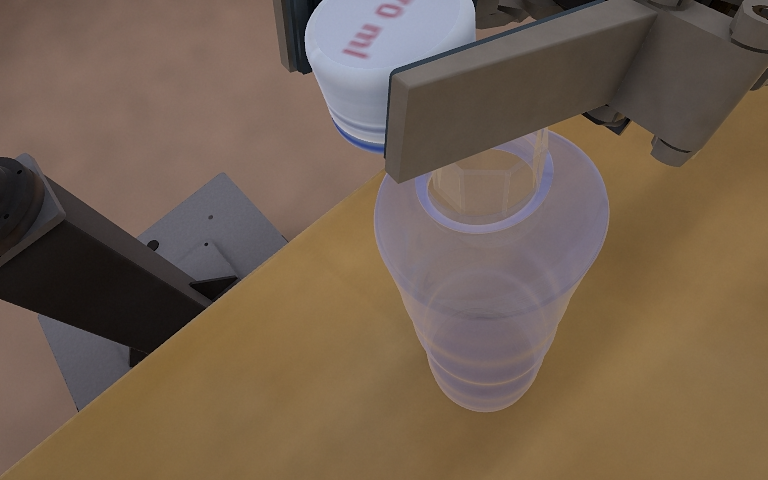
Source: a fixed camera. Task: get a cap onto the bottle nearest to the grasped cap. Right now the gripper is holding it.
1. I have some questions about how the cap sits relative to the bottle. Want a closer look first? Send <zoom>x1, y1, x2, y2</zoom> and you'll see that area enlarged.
<zoom>150, 0, 590, 440</zoom>
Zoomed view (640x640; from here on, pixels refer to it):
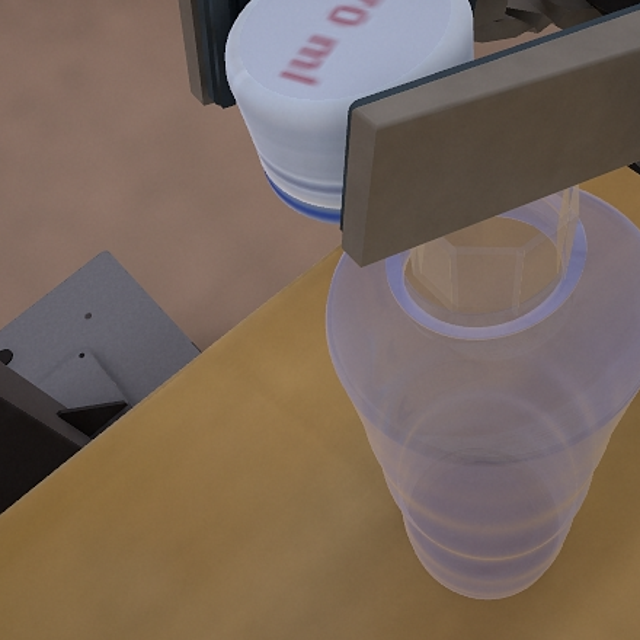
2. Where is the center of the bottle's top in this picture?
(491, 186)
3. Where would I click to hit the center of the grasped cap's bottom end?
(367, 140)
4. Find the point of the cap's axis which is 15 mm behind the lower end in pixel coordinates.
(350, 60)
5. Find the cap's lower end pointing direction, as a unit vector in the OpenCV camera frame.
[0.19, 0.45, 0.87]
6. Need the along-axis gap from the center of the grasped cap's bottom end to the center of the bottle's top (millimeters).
7
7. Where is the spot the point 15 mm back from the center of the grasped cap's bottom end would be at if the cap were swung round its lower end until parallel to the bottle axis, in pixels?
(351, 59)
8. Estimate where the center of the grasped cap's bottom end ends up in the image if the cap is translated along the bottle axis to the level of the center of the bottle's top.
(373, 171)
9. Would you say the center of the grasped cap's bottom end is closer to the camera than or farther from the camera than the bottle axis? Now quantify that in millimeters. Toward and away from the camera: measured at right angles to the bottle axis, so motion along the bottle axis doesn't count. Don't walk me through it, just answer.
6 mm farther
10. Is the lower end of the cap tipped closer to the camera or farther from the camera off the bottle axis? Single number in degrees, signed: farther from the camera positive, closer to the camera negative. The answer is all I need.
1
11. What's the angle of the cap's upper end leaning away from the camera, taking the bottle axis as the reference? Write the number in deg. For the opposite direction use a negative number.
-1
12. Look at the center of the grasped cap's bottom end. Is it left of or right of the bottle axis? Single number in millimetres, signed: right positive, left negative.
-19
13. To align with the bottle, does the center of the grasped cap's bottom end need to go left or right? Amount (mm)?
19 mm right
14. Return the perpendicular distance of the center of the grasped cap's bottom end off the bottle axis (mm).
20
